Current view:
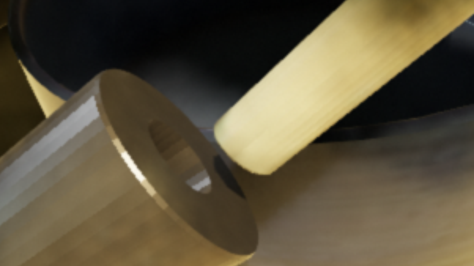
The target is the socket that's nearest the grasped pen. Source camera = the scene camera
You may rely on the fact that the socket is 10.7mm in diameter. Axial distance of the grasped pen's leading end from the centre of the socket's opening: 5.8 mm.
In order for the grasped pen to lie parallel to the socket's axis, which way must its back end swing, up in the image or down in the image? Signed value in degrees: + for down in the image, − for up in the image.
7

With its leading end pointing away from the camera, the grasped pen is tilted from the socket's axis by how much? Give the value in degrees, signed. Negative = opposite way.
13

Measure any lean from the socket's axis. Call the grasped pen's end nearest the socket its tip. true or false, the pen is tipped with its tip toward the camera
false

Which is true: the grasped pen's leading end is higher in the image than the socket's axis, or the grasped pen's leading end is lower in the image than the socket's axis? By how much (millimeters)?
3.2 mm lower

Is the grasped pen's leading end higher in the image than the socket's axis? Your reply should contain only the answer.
No
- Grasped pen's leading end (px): [241, 148]
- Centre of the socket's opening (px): [179, 155]
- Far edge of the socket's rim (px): [191, 148]
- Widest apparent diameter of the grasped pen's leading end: 75 px
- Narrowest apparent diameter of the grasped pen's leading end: 33 px
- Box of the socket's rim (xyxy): [148, 119, 210, 193]
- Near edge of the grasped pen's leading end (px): [228, 159]
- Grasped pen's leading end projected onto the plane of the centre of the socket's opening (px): [198, 176]
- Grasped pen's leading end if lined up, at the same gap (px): [221, 126]
